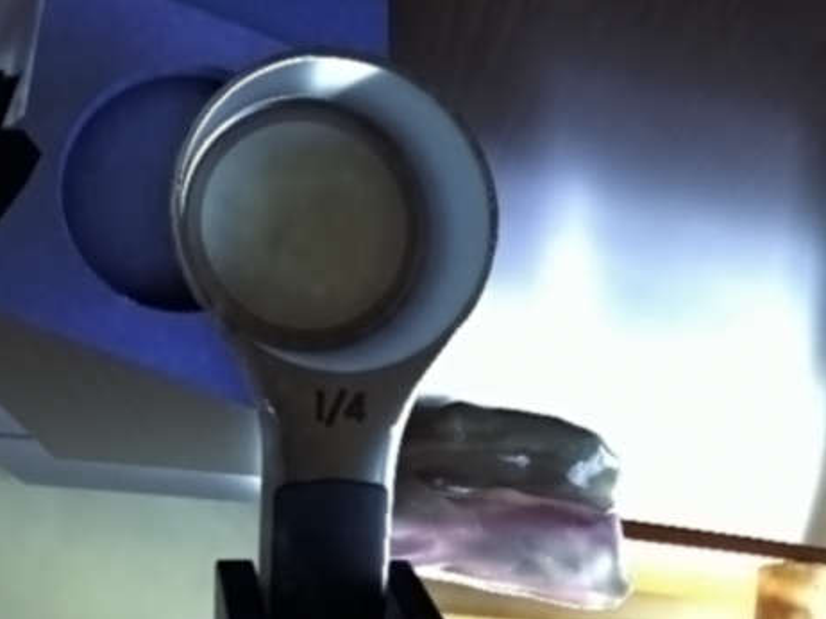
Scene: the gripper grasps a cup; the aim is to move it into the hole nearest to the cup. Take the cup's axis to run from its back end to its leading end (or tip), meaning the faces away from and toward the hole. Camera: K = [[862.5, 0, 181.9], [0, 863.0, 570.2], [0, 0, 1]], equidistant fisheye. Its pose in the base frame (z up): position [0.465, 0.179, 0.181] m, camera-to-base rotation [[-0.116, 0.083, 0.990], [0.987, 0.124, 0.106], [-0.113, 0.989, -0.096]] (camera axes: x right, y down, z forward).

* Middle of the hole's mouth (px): x=188, y=186
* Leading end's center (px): x=306, y=224
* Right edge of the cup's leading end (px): x=429, y=232
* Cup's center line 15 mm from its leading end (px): x=328, y=216
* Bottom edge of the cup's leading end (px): x=305, y=355
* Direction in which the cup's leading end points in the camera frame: [-0.13, -0.29, 0.95]
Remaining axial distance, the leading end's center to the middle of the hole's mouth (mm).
Can't tell exactly when looking along the axis: roughly 7 to 27 mm. A look from the side would help.
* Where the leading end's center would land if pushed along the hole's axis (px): x=290, y=229
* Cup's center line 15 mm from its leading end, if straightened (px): x=322, y=219
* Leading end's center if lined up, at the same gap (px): x=194, y=177
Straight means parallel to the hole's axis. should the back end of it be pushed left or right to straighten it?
left
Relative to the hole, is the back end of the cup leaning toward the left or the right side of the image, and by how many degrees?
Toward the right side, 4 degrees
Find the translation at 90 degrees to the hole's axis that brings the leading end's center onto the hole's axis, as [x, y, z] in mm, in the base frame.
[-2.2, -23.0, -5.0]
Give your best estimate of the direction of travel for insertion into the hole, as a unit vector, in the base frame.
[0.91, 0.00, -0.41]
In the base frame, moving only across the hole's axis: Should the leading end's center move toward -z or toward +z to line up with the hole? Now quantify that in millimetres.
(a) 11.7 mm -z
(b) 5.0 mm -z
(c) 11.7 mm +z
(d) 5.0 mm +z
b
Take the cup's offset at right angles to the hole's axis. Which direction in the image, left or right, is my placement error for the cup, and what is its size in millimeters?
Right, 22.0 mm
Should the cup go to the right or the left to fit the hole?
It should go to the left.
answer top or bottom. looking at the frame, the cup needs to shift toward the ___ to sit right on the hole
top
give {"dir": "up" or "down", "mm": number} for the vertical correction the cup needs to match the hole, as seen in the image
{"dir": "up", "mm": 8.9}
